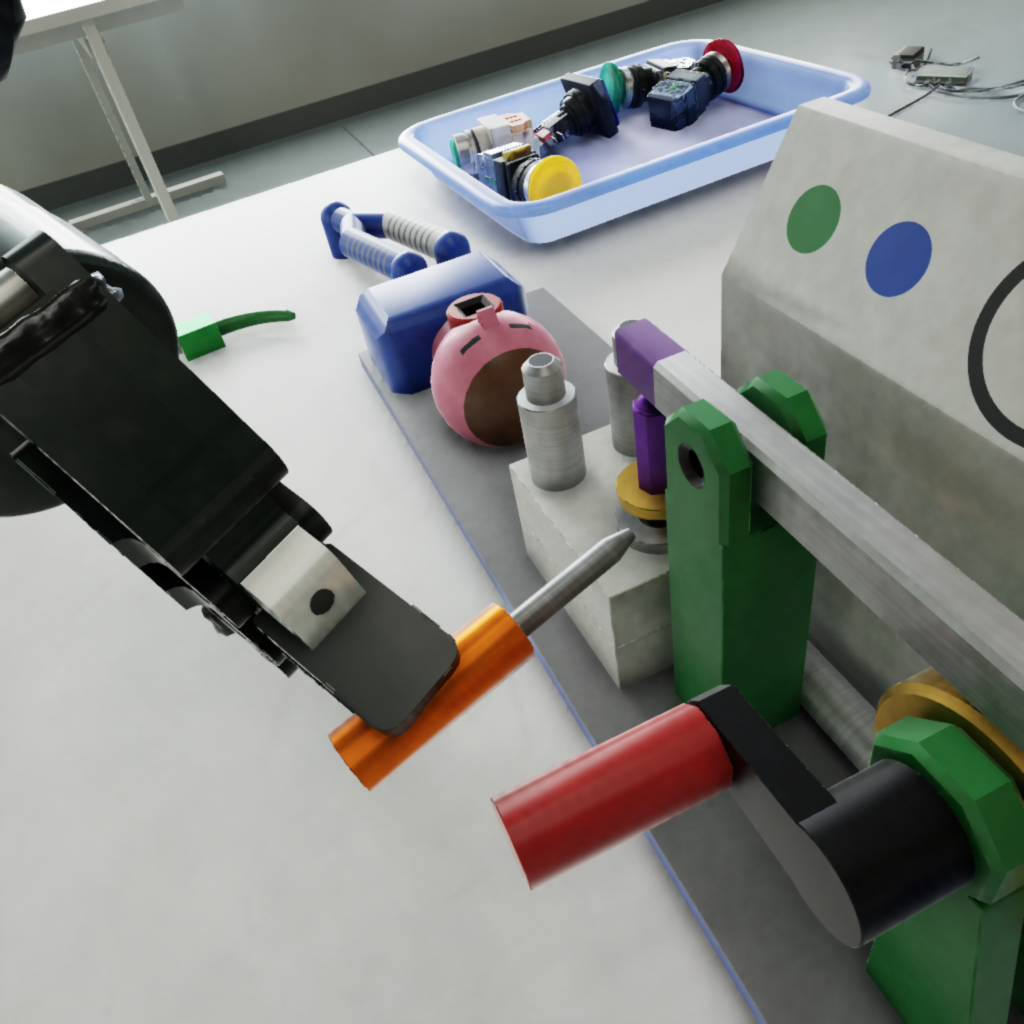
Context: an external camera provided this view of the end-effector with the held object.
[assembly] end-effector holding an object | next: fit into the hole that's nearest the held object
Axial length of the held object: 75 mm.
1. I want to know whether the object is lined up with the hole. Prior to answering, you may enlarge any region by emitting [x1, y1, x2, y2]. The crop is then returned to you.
[500, 420, 750, 670]
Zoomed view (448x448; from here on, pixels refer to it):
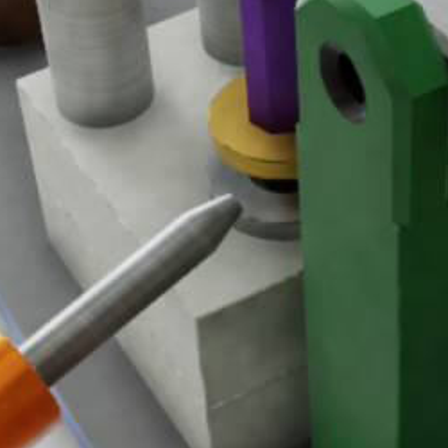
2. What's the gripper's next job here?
Swing the object's rear end 15 degrees up in the image and 3 degrees farther from the camera, pivoting on its leading end. Shift the object 8.3 mm up in the image and 5.7 mm closer to the camera. Then guide it straight in.
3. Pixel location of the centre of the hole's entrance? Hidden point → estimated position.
[342, 82]
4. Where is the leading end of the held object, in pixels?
[234, 203]
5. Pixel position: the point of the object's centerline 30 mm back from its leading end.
[45, 357]
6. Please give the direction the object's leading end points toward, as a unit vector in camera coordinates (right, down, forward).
[0.77, -0.59, 0.25]
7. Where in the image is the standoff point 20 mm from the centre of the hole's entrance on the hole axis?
[194, 143]
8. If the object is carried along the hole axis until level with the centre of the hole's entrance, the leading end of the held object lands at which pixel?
[352, 152]
